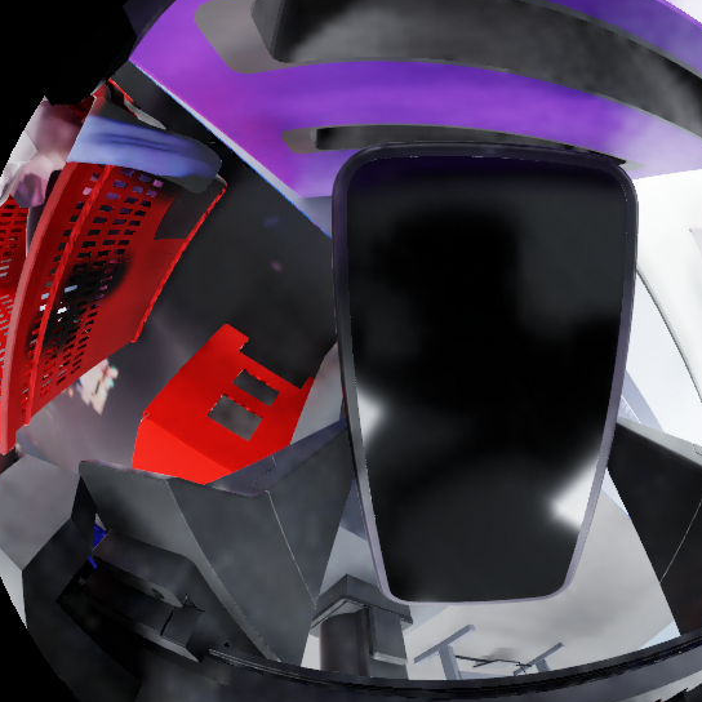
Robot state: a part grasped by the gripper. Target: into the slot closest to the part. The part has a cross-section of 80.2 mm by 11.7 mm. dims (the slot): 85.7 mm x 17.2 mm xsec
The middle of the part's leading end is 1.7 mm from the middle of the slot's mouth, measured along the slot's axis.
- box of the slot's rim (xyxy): [306, 129, 631, 171]
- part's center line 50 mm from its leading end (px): [488, 332]
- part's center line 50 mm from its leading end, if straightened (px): [489, 332]
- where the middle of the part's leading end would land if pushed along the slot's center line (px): [491, 140]
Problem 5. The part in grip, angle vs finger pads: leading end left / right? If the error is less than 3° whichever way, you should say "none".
none
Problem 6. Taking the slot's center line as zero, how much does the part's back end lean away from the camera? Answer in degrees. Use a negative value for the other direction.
0
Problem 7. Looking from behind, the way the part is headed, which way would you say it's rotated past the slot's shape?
Counterclockwise.
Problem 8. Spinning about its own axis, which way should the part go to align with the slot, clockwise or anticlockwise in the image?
It should go clockwise.
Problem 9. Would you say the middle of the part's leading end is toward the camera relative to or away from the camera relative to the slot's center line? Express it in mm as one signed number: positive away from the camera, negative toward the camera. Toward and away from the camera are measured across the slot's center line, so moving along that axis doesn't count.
-1
